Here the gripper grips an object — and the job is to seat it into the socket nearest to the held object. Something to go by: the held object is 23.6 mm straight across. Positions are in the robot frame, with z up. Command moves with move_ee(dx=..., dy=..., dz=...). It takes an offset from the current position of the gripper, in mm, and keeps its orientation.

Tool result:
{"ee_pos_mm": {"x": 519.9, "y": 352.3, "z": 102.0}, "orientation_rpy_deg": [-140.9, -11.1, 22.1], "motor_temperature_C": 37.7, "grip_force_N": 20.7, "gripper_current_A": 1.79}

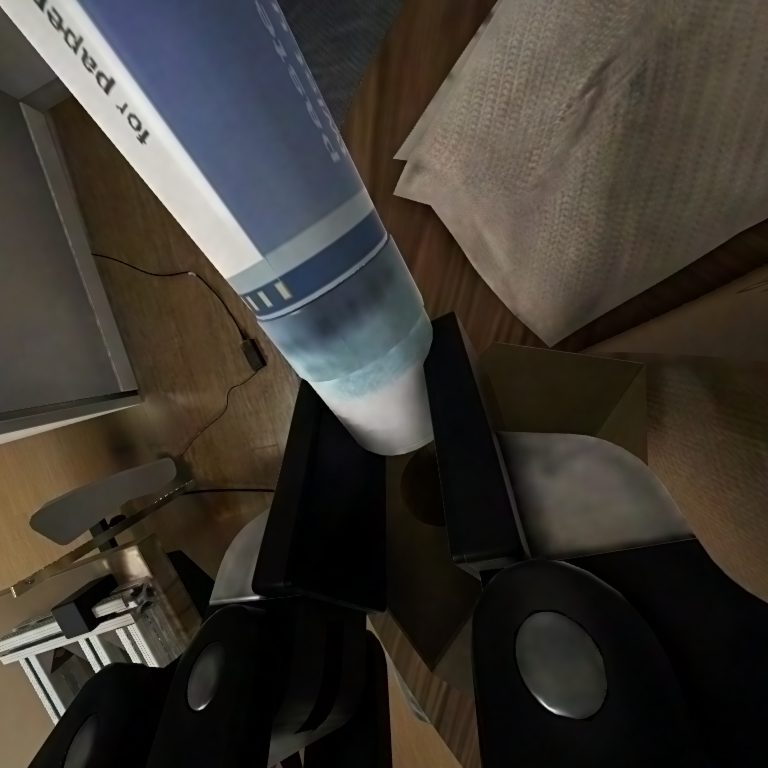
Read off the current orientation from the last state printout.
[-140.9, -11.1, 22.1]
